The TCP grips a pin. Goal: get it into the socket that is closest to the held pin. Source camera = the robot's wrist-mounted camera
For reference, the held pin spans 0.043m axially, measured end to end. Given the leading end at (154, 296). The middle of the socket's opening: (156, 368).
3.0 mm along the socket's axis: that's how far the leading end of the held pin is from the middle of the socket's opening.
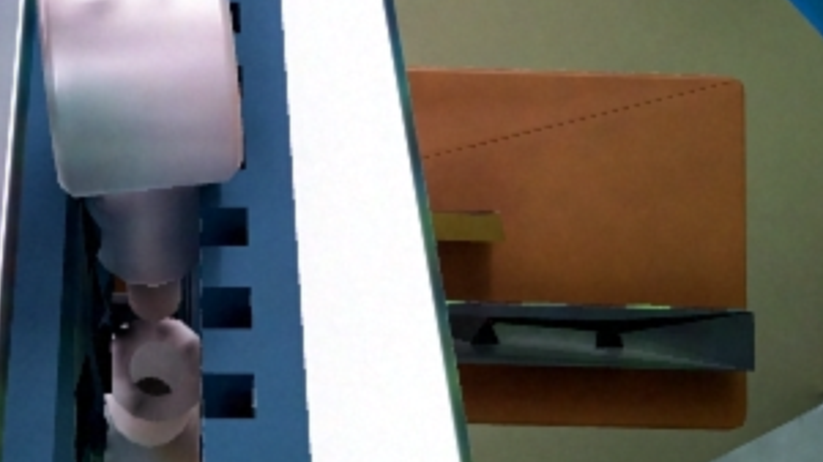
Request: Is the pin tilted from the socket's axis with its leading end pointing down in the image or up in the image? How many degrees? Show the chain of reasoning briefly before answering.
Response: Leading end at (154, 296)
30 mm back along its center line: (141, 126)
If it were straight, that would be at (203, 201)
The difference has a component of 75.5 px up in the image
At about 22.31 px/mm, that's 75.5 / 22.31 = 3.4 mm
Its tail end leans asin(3.4 / 30) = 7° that way, so its leading end points down in the image
=> down, 7°

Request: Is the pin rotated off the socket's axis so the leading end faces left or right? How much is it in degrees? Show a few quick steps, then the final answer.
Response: Leading end at (154, 296)
30 mm back along its center line: (141, 126)
If it were straight, that would be at (203, 201)
The difference has a component of 60.2 px left
At about 22.69 px/mm, that's 60.2 / 22.69 = 2.7 mm
Its tail end leans asin(2.7 / 30) = 5° that way, so its leading end points right
=> right, 5°

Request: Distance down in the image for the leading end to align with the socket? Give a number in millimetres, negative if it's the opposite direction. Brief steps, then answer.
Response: Leading end at (154, 296), socket at (156, 368)
Gap along the axis ≈ 3.0 mm
Pushed straight in, it lands at (151, 303)
Its miss has a component of 65.4 px up in the image
Scale that way ≈ 16.36 px/mm
Offset = 65.4 / 16.36 = 4.0 mm
=> +4.0

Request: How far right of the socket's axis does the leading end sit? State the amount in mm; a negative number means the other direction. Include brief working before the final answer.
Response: Leading end at (154, 296), socket at (156, 368)
Gap along the axis ≈ 3.0 mm
Pushed straight in, it lands at (151, 303)
Its miss has a component of 4.6 px left
Scale that way ≈ 16.12 px/mm
Offset = 4.6 / 16.12 = 0.3 mm
=> -0.3

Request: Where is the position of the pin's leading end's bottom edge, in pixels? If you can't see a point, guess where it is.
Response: (154, 323)

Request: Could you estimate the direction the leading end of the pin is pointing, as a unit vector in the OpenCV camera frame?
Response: [0.06, 0.41, 0.91]

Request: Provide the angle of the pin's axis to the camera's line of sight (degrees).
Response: 14°

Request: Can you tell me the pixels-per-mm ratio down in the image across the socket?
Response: 16.5

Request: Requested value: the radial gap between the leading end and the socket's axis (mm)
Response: 4.0 mm
